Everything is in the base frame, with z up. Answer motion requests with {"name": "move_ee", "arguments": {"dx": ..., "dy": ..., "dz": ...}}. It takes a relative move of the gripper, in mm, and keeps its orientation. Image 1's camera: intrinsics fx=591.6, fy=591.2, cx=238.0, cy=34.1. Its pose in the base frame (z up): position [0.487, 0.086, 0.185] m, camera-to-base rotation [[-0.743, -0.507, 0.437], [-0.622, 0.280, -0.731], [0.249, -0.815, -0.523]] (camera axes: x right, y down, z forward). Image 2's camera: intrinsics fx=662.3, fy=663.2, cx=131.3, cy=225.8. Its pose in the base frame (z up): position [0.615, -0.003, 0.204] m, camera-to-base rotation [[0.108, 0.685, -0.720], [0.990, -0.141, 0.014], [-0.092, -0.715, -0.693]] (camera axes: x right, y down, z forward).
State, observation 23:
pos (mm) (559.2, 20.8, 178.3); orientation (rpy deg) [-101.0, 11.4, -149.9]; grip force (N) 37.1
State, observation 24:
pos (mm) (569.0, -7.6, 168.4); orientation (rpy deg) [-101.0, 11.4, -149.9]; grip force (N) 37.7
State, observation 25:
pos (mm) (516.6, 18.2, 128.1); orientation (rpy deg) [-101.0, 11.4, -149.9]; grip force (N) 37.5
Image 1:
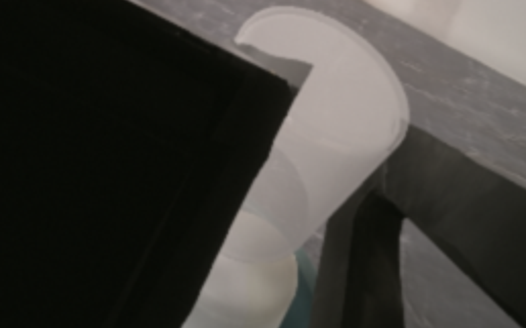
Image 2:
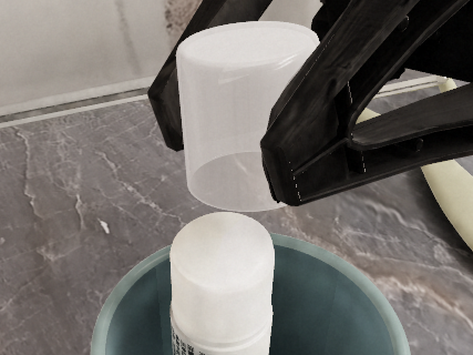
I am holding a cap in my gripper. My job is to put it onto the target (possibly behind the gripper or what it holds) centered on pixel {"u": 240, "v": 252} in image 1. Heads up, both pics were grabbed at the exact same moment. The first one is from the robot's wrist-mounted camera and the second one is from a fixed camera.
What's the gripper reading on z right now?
128.1 mm
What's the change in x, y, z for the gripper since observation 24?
(-52.4, 25.8, -40.3)
